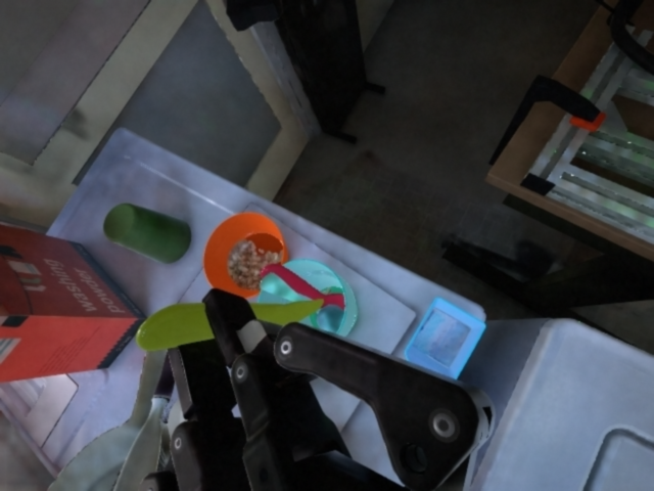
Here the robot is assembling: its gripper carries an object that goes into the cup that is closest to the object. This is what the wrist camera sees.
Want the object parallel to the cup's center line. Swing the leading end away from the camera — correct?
Yes
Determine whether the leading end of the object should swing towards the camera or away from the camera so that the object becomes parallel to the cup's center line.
Away
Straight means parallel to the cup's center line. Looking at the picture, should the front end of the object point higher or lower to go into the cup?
lower
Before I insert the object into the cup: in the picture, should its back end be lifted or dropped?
Lifted
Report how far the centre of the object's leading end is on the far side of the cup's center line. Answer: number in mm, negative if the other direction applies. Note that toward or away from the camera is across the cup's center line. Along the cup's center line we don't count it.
-21.2
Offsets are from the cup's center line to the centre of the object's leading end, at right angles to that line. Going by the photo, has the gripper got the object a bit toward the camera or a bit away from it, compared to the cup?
A bit toward the camera, 21.2 mm.
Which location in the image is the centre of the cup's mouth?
(300, 305)
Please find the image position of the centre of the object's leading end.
(320, 306)
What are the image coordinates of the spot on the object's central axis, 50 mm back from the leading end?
(297, 308)
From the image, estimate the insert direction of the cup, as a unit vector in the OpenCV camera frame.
[0.24, 0.24, 0.94]
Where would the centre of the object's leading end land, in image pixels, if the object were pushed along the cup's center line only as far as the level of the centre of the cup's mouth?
(322, 307)
